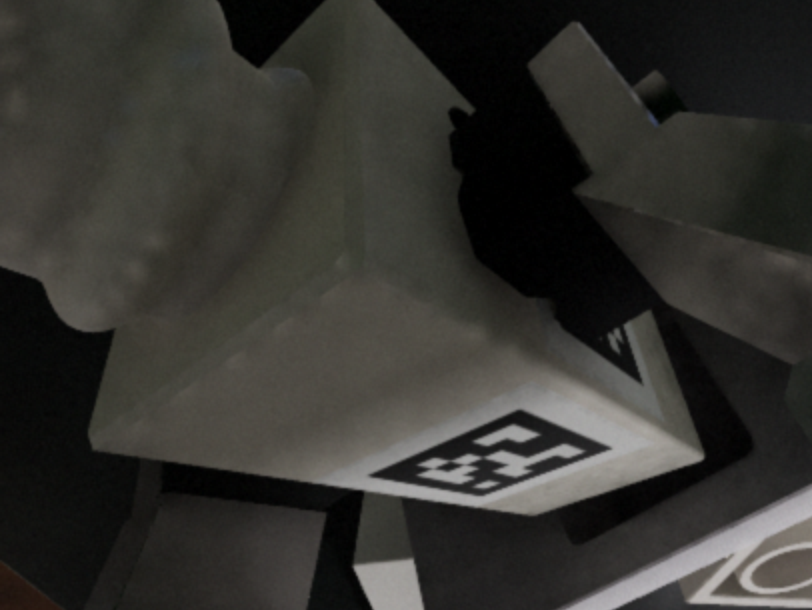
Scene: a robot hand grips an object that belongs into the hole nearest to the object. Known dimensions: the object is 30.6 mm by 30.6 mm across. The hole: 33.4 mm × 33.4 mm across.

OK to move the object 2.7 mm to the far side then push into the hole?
Not yet. That move goes the wrong way. Tilt the object's rear end 3 degrees toward the bottom of the picture, pivoting on its leading end. Turn it 10 degrees counterclockwise, as seen from its rear end. Move the object 2.7 mm to the near side. Then guide it straight in.
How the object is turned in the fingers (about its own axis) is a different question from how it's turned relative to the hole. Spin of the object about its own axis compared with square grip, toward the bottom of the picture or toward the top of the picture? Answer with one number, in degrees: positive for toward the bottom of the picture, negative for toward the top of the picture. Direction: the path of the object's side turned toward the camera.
8
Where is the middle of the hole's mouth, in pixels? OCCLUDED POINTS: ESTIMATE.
(611, 409)
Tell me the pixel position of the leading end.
(588, 401)
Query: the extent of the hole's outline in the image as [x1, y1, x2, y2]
[507, 278, 760, 550]
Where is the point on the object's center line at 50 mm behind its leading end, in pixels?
(349, 272)
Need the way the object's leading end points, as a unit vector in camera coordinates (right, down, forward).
[0.57, 0.34, 0.75]
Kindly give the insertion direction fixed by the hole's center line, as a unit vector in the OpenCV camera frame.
[0.60, 0.30, 0.74]
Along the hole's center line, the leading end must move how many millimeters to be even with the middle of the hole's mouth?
3.1 mm
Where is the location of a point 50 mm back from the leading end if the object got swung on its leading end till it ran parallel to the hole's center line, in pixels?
(331, 297)
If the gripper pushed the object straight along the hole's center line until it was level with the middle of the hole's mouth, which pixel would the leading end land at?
(597, 404)
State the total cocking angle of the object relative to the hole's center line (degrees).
3 degrees
